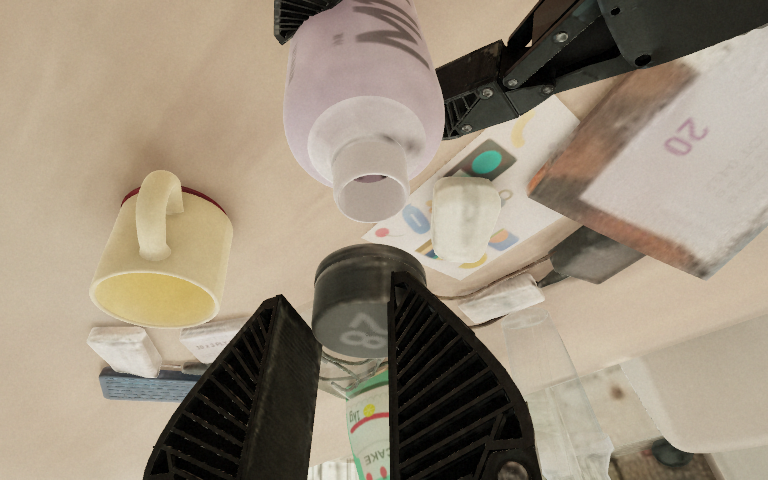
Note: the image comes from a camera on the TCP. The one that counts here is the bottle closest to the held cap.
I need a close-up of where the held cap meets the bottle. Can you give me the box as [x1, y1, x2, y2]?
[200, 90, 480, 370]
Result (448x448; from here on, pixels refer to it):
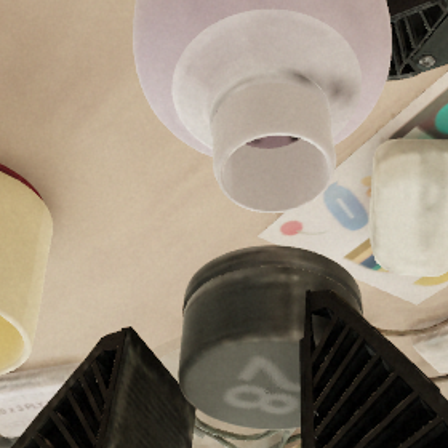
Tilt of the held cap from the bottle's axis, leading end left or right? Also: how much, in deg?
right, 4°
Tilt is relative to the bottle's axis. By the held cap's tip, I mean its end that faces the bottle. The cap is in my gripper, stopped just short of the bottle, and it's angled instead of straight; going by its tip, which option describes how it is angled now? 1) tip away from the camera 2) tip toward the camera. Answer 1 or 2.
1
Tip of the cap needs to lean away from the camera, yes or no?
No
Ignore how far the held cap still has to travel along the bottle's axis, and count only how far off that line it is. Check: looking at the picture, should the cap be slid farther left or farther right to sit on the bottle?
Farther right
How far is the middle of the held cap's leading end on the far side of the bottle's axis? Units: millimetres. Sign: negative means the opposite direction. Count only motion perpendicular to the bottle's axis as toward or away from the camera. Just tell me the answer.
-0.3
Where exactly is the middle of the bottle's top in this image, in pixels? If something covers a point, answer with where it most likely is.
(276, 174)
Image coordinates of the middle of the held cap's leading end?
(273, 302)
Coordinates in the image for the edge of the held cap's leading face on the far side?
(277, 350)
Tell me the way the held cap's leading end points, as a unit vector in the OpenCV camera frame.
[-0.01, -0.74, 0.67]
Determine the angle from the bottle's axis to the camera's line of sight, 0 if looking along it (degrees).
46°
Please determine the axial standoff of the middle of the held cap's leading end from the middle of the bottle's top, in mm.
31.0 mm
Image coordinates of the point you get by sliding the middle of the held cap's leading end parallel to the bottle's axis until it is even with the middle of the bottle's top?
(263, 174)
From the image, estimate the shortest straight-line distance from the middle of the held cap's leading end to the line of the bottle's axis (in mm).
2.6 mm
